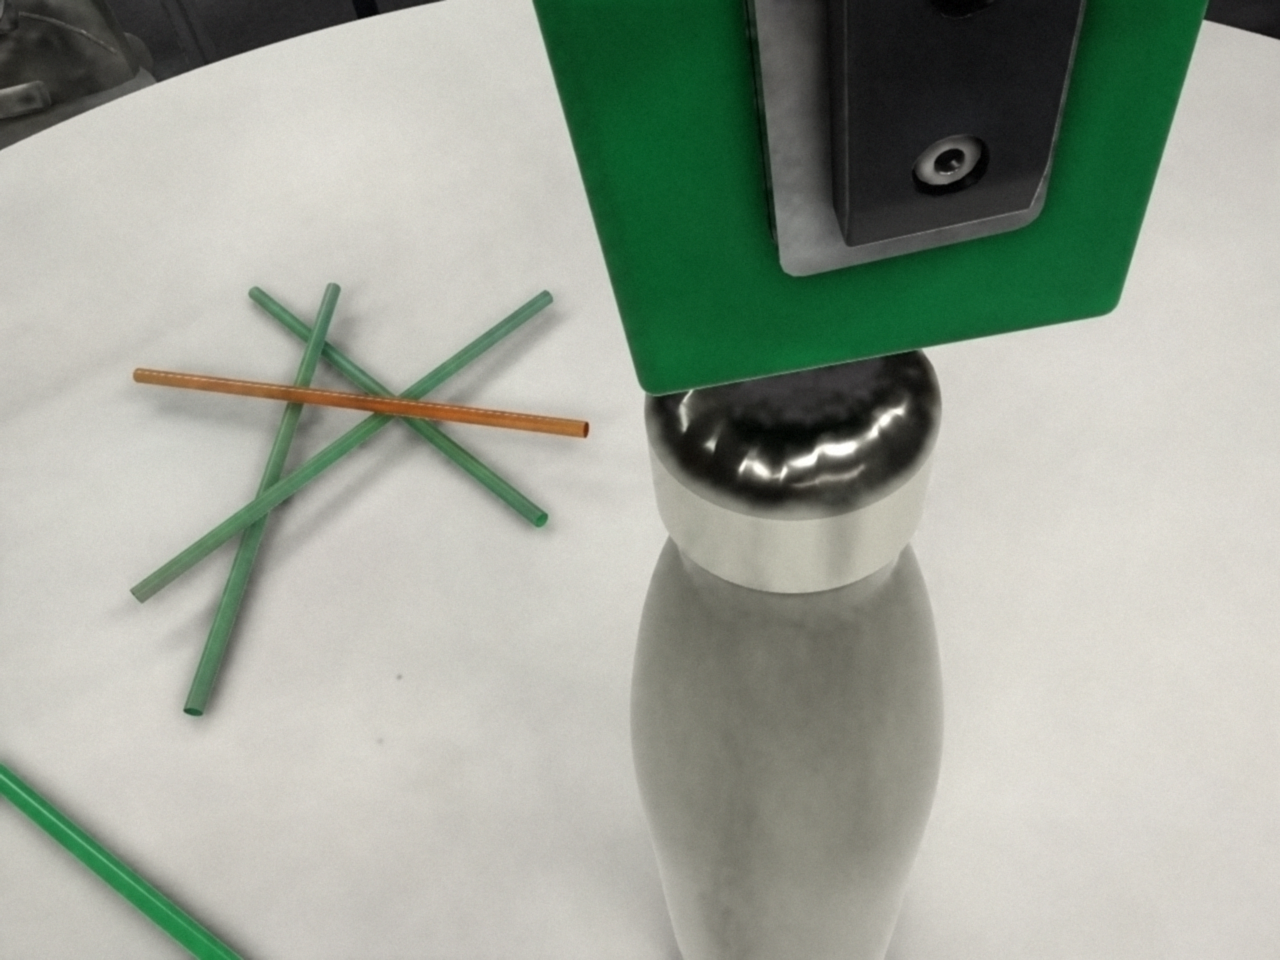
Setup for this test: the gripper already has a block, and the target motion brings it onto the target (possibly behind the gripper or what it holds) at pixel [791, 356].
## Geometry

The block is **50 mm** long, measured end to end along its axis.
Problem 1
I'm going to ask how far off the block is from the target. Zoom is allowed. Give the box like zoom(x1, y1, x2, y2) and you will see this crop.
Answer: zoom(550, 0, 1220, 670)
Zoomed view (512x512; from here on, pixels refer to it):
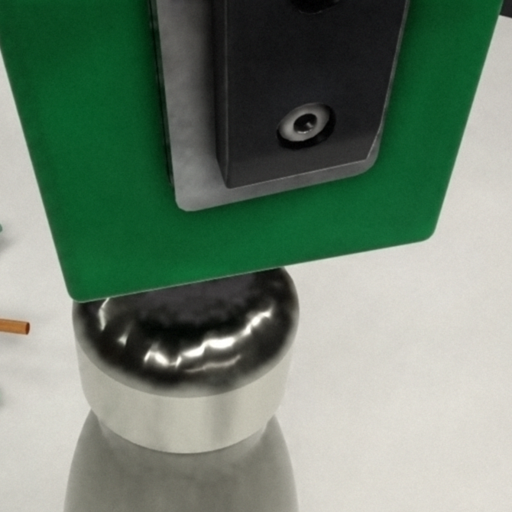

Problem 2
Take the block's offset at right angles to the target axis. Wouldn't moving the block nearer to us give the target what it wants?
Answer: No

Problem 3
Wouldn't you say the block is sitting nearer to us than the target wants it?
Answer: Yes

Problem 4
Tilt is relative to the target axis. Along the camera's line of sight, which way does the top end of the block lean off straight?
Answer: Toward the camera

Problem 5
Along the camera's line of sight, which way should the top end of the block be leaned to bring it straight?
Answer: Away from the camera

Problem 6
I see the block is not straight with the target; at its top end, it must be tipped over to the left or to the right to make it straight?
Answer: It must be tipped to the right.

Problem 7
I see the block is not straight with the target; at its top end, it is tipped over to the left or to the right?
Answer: It is tipped to the left.

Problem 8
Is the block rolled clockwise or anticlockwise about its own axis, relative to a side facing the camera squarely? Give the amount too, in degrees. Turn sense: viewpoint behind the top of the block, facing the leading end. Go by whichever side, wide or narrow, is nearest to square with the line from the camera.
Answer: 10 degrees anticlockwise
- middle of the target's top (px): [184, 272]
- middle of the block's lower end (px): [215, 160]
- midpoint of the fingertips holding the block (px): [213, 62]
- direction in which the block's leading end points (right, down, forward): [0.18, 0.56, 0.81]
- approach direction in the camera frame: [0.10, 0.64, 0.76]
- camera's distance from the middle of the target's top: 14.4 cm
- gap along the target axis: 25.1 mm
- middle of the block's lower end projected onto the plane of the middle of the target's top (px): [208, 278]
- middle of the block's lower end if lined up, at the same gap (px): [187, 155]
